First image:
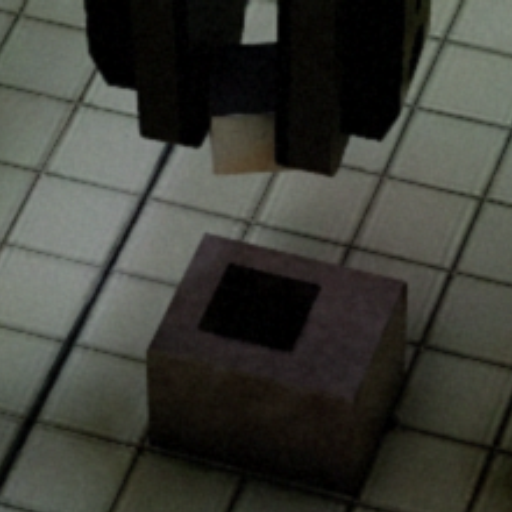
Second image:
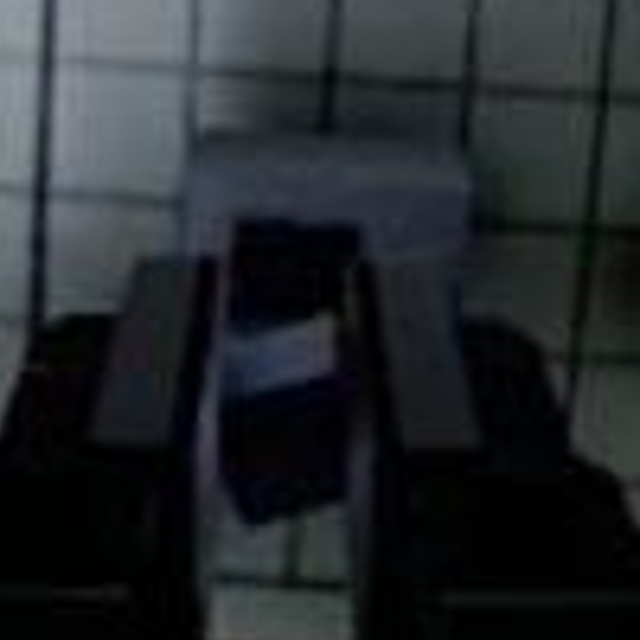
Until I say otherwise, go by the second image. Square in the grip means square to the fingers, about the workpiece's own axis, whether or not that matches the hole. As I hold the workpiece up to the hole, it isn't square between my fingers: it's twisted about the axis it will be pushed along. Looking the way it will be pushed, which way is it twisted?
Counterclockwise
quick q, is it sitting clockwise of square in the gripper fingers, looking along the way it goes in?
no
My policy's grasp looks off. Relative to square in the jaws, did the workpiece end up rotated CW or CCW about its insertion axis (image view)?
CCW
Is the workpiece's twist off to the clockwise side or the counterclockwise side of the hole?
counterclockwise
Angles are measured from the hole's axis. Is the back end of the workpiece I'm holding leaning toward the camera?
No.
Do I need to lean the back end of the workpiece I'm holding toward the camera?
Yes.
